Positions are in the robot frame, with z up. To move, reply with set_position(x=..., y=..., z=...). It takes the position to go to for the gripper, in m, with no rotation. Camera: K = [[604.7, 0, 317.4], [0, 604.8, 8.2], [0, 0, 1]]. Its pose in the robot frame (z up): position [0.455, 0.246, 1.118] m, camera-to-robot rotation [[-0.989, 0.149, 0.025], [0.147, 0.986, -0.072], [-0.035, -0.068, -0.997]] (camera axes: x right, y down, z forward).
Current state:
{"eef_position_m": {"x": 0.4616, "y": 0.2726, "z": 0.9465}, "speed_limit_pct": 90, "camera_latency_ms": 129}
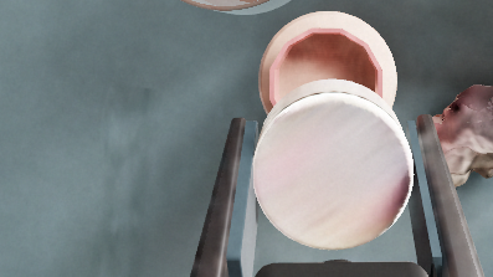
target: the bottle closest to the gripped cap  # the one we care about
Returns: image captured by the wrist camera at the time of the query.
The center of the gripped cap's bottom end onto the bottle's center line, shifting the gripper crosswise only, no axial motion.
set_position(x=0.4608, y=0.2551, z=0.9465)

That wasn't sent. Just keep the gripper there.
set_position(x=0.4616, y=0.2726, z=0.9465)
